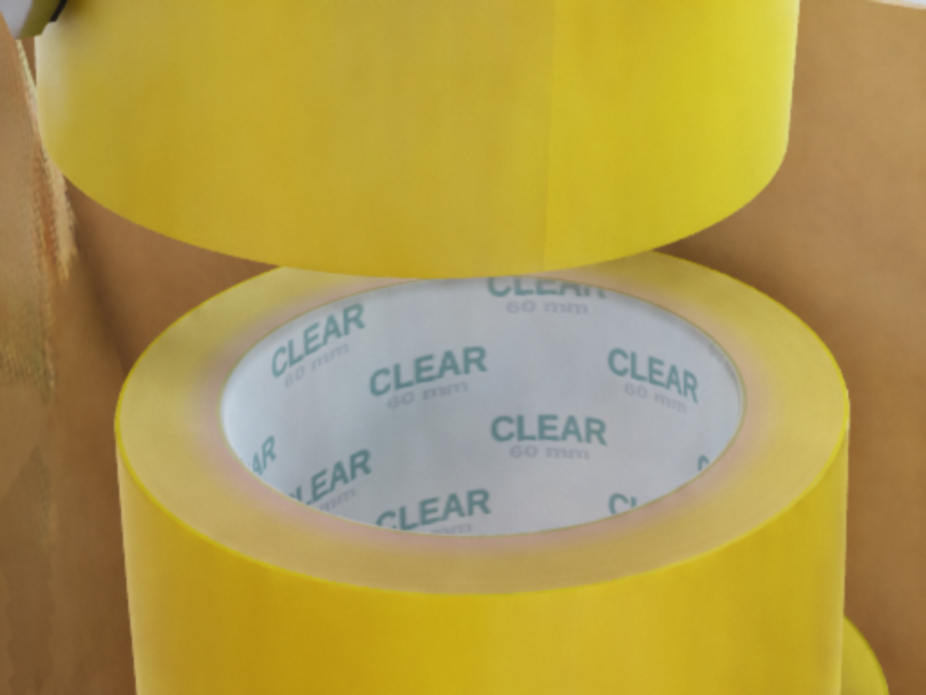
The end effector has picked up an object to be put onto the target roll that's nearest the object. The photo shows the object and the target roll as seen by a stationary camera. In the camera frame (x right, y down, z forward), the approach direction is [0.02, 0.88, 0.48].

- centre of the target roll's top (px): x=481, y=397
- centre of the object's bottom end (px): x=413, y=116
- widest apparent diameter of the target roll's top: 736 px
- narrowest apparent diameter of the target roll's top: 366 px
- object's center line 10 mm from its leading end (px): x=415, y=56
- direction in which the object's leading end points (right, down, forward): [-0.03, 0.89, 0.46]
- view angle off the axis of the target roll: 60°
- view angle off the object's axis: 67°
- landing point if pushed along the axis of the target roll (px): x=422, y=387
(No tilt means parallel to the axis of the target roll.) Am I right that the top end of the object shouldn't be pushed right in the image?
Yes
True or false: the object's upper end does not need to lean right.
true
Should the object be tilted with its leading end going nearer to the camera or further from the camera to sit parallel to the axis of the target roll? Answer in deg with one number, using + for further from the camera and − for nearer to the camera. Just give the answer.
2
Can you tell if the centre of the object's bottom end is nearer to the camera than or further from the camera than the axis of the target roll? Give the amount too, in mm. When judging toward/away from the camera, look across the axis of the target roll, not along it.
3.6 mm further
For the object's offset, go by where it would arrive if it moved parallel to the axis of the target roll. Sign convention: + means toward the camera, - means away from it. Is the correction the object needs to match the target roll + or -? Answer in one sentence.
The correction is +.
